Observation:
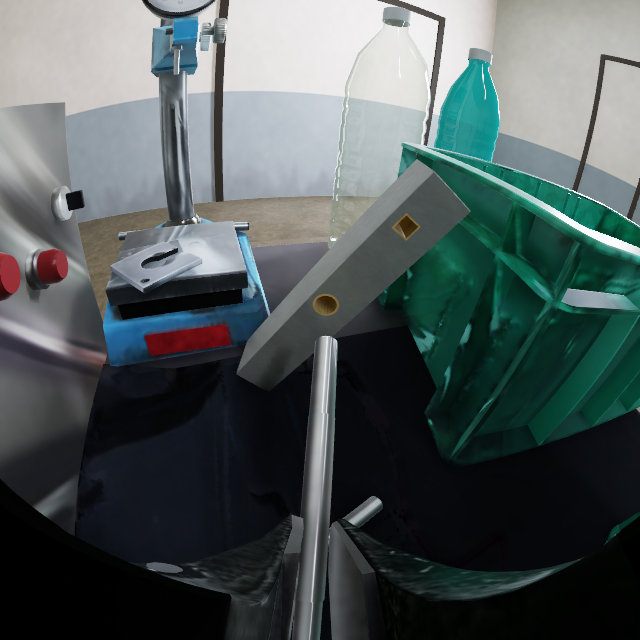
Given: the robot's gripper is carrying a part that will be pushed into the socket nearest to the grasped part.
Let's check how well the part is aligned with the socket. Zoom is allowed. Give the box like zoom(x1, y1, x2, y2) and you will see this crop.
zoom(240, 230, 420, 410)
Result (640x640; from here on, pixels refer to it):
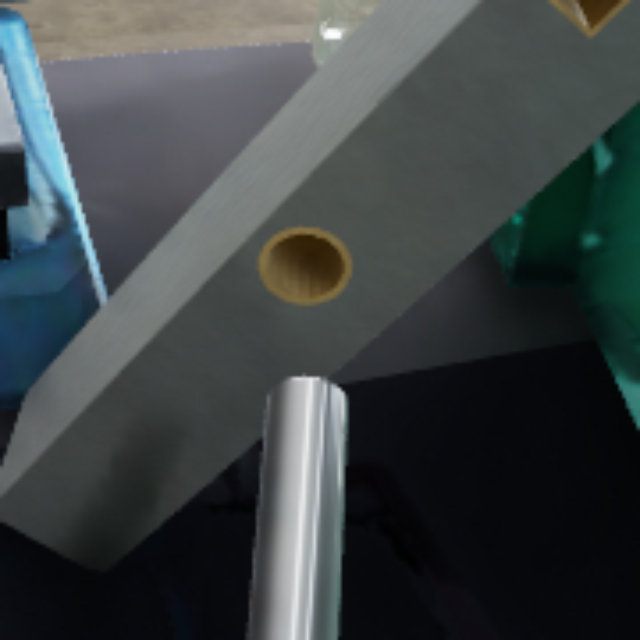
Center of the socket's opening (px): [305, 266]
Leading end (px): [307, 394]
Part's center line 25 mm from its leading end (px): [296, 582]
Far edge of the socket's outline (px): [302, 298]
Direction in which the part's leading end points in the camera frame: [0.06, -0.81, 0.59]
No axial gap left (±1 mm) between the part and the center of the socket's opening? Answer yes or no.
No
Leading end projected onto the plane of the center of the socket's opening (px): [317, 254]
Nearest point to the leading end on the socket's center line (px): [293, 408]
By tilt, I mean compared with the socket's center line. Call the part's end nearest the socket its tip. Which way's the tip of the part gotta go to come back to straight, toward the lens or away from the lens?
Away
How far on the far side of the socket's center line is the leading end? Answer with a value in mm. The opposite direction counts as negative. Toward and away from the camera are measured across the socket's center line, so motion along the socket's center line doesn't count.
-2
